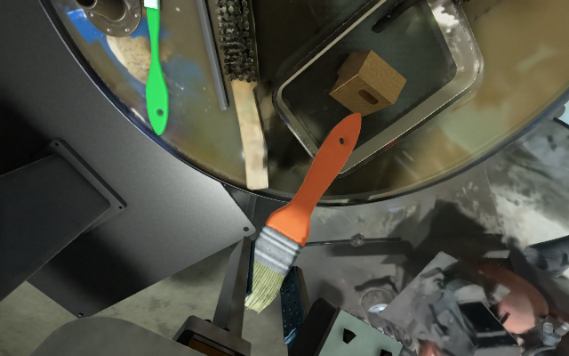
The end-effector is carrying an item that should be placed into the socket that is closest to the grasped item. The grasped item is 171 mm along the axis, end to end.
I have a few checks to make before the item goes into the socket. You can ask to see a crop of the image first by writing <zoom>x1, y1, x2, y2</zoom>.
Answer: <zoom>300, 60, 420, 180</zoom>
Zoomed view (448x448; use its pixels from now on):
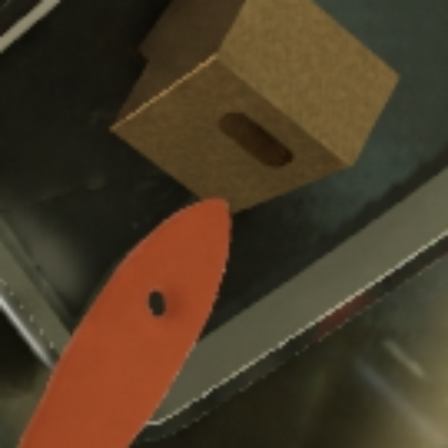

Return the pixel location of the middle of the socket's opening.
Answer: x=254, y=140

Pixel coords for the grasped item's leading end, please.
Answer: x=218, y=202

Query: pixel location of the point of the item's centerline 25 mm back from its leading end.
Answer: x=159, y=299

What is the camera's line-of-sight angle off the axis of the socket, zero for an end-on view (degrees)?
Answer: 58.3°

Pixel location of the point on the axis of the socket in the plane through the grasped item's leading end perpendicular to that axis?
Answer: x=222, y=199

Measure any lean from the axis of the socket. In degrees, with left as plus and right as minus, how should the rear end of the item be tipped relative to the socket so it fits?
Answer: -2.4°

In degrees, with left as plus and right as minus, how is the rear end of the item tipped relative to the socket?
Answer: +2.4°

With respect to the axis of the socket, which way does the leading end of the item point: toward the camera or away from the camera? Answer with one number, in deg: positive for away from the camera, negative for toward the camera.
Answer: -2.4

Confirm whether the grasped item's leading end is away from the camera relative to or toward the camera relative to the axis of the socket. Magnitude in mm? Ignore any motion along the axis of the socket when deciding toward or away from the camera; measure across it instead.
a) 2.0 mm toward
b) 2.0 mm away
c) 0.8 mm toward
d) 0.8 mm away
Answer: b

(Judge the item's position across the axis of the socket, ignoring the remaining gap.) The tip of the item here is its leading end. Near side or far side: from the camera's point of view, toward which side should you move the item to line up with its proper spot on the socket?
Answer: Near side
